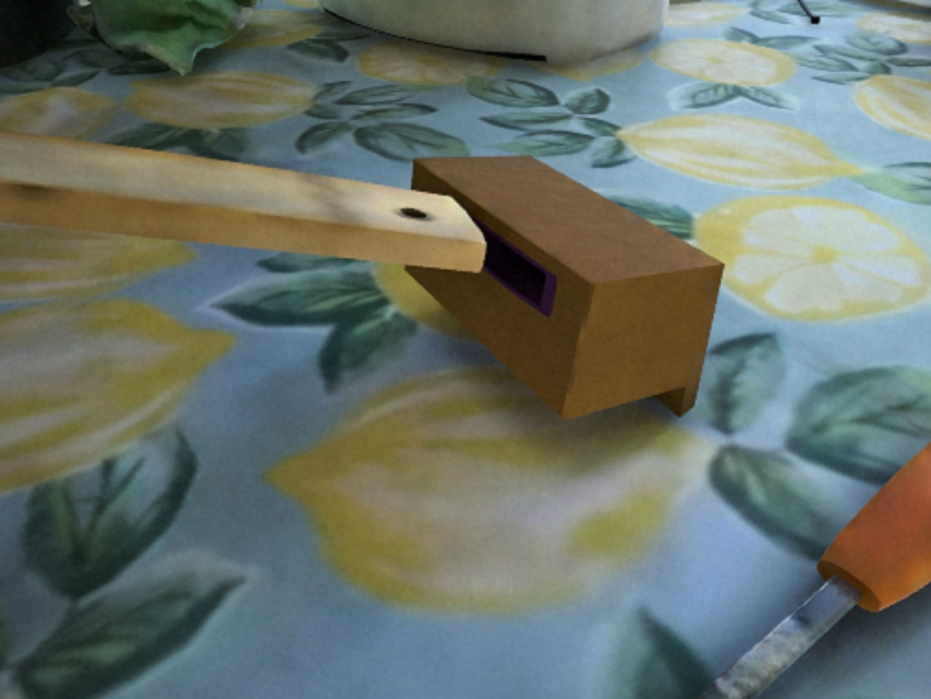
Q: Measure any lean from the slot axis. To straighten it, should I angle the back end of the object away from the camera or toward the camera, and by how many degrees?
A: Toward the camera, 9 degrees
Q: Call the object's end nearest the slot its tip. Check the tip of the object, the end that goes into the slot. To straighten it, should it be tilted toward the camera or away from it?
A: Away from it
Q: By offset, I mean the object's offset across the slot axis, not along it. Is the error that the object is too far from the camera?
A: Yes
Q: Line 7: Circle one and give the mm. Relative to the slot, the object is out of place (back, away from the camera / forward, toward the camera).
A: Back, away from the camera, 4.4 mm
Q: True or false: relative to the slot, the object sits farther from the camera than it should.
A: True
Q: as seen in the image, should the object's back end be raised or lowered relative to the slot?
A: it should be lowered.
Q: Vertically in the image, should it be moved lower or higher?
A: Lower
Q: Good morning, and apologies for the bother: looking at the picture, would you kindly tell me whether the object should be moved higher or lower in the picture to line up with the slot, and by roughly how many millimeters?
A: Lower, by 6.3 mm
